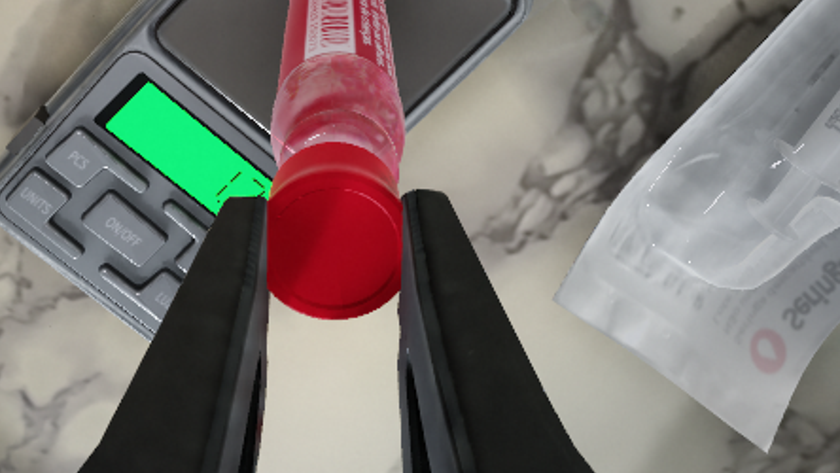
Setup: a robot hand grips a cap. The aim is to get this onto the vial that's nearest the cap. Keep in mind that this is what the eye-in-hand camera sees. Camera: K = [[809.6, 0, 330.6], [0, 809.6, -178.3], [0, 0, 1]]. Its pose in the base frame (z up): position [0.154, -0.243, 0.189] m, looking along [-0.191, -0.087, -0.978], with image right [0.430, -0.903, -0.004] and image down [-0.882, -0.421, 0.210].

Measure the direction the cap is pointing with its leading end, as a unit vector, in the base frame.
[-0.06, -0.03, -1.00]

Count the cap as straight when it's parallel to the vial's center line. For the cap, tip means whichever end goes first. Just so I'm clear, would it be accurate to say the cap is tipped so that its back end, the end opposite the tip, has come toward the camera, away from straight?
Yes

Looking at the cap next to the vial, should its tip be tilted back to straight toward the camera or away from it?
Its tip should be tilted back toward the camera.

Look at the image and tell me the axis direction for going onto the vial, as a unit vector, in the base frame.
[0.00, 0.00, -1.00]

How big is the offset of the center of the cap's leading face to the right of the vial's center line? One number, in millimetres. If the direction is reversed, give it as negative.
-0.5

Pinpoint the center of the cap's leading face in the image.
[334, 200]

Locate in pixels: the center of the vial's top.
[338, 178]

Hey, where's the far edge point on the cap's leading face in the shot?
[334, 260]

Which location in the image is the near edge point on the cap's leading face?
[333, 139]

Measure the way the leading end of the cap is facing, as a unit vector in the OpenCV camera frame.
[0.00, -0.15, 0.99]

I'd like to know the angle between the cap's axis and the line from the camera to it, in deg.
34

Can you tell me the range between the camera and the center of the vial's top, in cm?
11.3 cm

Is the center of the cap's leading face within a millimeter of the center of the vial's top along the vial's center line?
no

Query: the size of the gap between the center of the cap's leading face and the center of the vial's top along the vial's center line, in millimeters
3.9

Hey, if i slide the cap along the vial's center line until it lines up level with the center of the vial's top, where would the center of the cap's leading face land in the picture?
[334, 180]

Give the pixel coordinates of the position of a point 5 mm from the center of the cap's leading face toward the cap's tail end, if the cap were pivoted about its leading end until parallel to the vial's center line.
[334, 229]

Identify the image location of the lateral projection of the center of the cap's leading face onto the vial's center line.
[338, 198]
